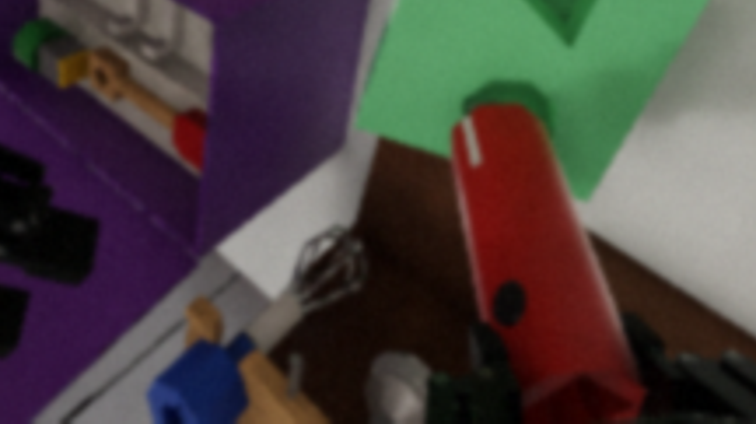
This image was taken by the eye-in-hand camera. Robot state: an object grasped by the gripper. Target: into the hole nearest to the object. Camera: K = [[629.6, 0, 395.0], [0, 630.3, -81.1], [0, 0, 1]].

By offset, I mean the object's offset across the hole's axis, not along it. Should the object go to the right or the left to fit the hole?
It should go to the right.
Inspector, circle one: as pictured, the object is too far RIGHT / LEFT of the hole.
Left
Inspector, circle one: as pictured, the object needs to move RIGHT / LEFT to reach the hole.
Right
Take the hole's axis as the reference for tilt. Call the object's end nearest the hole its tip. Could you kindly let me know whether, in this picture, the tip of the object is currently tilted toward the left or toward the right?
The tip is tilted toward the left.
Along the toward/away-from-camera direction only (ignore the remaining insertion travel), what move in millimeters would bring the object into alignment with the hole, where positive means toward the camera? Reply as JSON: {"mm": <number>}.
{"mm": -6.4}
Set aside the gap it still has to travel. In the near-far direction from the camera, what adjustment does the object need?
Move it farther from the camera.
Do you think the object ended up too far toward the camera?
Yes
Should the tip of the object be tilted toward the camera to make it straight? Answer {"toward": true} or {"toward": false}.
{"toward": false}
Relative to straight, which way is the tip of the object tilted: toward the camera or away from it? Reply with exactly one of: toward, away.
toward
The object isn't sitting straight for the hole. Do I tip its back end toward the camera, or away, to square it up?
Toward
